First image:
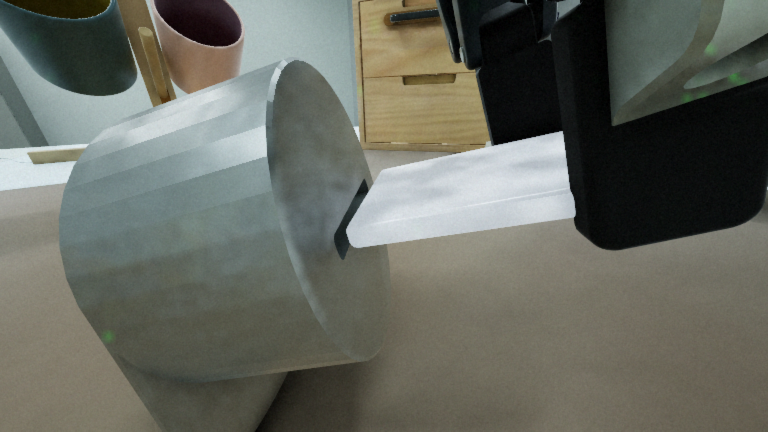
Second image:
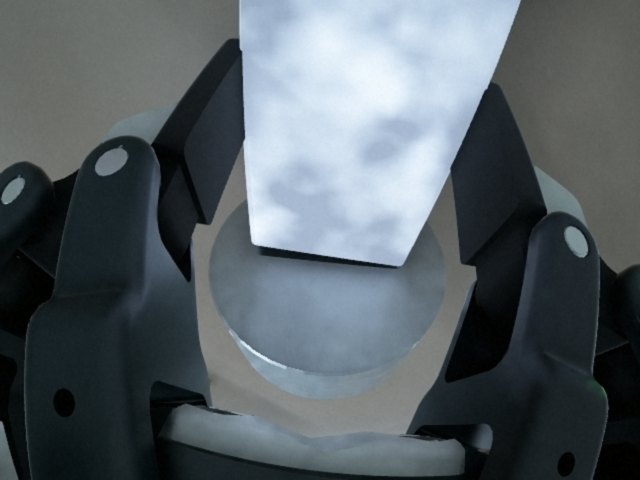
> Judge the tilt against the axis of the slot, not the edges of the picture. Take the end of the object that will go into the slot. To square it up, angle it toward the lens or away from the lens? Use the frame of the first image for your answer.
Toward the lens
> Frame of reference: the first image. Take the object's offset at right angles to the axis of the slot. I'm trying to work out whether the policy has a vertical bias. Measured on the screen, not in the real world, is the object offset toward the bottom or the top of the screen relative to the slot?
Top
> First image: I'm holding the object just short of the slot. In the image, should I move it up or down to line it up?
down
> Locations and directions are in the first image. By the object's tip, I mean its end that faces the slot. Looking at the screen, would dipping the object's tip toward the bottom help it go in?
Yes
